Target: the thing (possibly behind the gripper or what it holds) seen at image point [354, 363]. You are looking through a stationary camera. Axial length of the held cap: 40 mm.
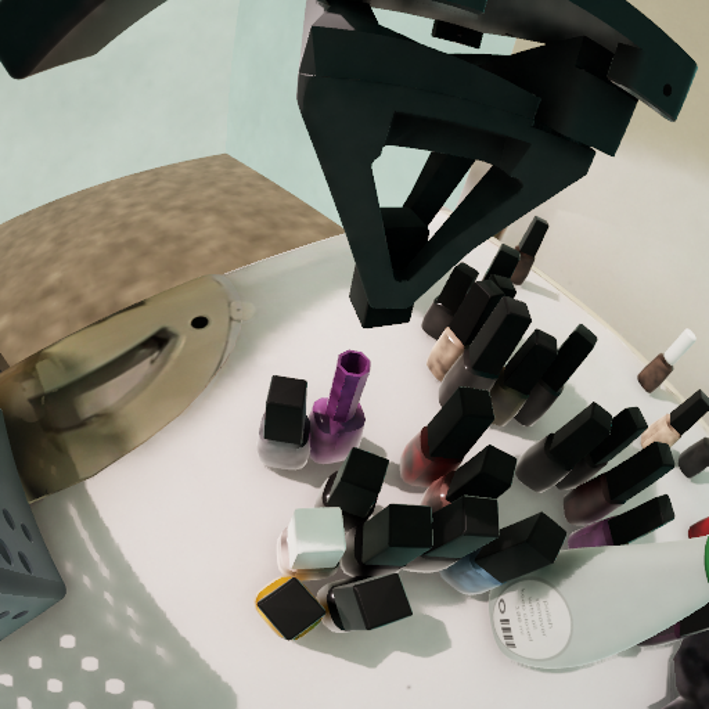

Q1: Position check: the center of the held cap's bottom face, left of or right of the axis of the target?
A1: Right
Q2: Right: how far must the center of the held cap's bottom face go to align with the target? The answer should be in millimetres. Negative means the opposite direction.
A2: -2.9
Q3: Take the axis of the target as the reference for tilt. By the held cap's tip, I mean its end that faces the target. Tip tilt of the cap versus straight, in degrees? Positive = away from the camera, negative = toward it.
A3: +2°
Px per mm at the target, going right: 2.4
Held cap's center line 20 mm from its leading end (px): (387,266)
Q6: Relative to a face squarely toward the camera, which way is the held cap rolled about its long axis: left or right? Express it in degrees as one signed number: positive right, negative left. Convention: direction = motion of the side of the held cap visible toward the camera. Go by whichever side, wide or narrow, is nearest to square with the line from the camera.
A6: 28
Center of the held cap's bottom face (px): (378,308)
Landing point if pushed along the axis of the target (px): (365,350)
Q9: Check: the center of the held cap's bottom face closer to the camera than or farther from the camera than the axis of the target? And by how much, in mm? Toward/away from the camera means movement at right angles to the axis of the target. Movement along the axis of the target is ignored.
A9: 9.0 mm farther
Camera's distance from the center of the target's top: 14.8 cm
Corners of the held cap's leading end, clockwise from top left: (347,294), (392,289), (411,322), (362,329)
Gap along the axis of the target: 24.8 mm
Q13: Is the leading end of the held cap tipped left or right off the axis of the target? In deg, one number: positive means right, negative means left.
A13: 4
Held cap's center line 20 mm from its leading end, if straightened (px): (392,266)
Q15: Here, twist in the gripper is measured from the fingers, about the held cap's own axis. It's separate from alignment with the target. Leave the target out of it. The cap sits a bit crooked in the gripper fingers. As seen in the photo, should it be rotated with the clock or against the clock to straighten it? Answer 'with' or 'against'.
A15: with
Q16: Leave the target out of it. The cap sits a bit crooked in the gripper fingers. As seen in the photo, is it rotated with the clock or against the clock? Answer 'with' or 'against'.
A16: against
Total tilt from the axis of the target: 5 deg
